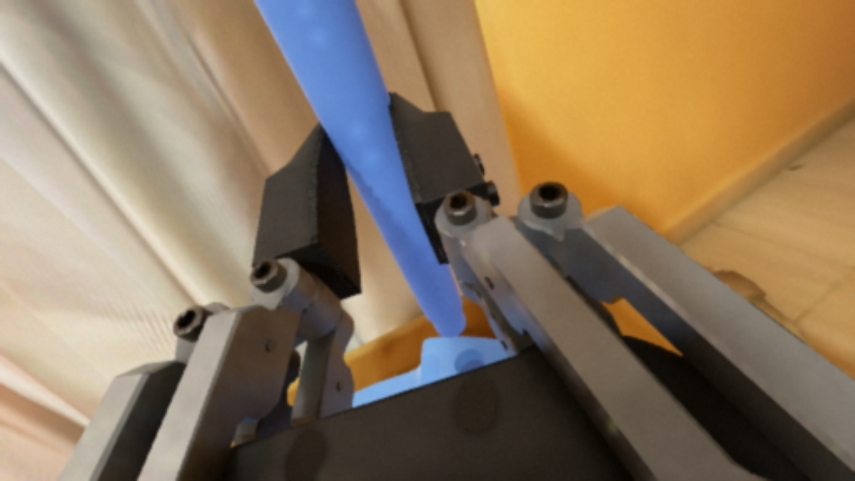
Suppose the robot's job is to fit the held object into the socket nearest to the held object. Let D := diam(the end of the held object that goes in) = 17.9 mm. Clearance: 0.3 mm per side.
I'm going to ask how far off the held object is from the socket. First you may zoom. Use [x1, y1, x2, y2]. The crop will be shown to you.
[360, 240, 550, 430]
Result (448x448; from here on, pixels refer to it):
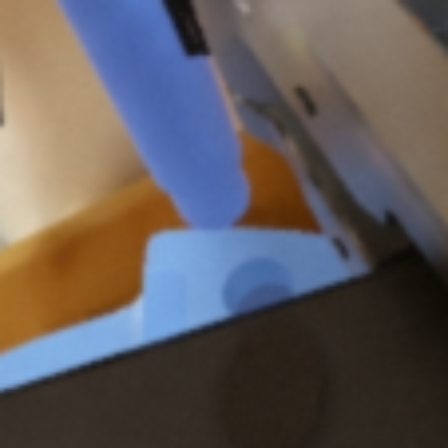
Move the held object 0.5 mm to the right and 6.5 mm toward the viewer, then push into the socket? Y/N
No. Tilt the held object's upper end 12° away from the viewer, pivoting on its lower end. Then make that move, and push it straight in.
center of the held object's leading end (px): [213, 197]
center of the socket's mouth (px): [257, 289]
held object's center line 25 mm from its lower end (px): [190, 145]
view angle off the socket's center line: 35°
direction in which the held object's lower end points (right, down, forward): [0.26, 0.64, 0.72]
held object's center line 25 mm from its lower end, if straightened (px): [182, 128]
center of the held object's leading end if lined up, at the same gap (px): [224, 216]
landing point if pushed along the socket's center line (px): [246, 270]
